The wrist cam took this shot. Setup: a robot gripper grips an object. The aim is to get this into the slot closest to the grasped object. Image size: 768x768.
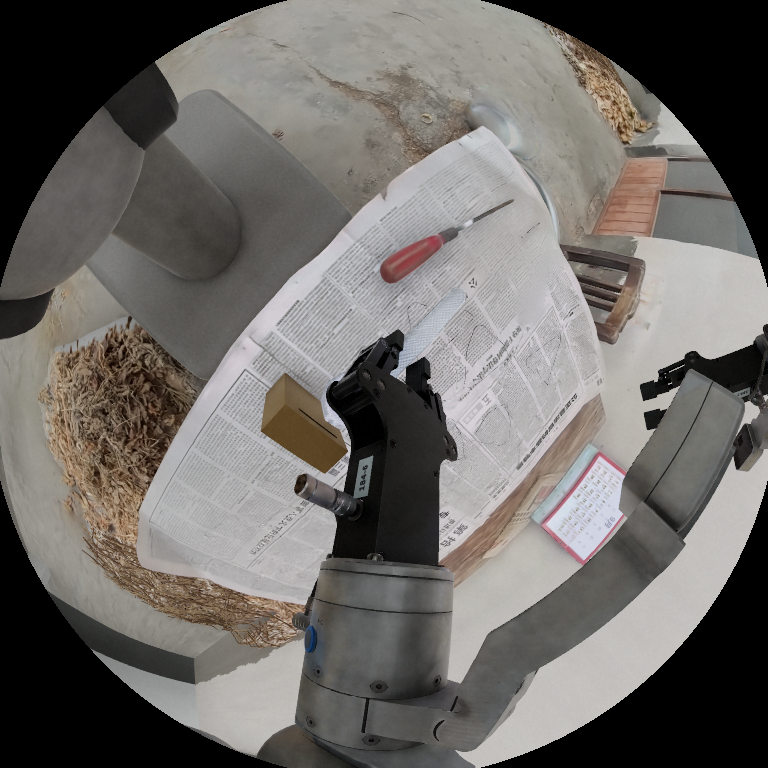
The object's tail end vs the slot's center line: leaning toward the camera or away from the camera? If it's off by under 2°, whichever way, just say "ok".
toward
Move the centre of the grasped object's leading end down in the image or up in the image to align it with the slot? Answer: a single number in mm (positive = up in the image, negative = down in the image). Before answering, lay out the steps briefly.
Leading end at [330, 424], slot at [318, 423]
Gap along the axis ≈ 9.3 mm
Pushed straight in, it lands at [323, 432]
Its miss has a component of 9.0 px down in the image
Scale that way ≈ 1.24 px/mm
Offset = 9.0 / 1.24 = 7.3 mm
So: 7.3
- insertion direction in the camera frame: [-0.71, 0.71, 0.02]
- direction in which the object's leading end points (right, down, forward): [-0.71, 0.70, 0.12]
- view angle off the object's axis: 69°
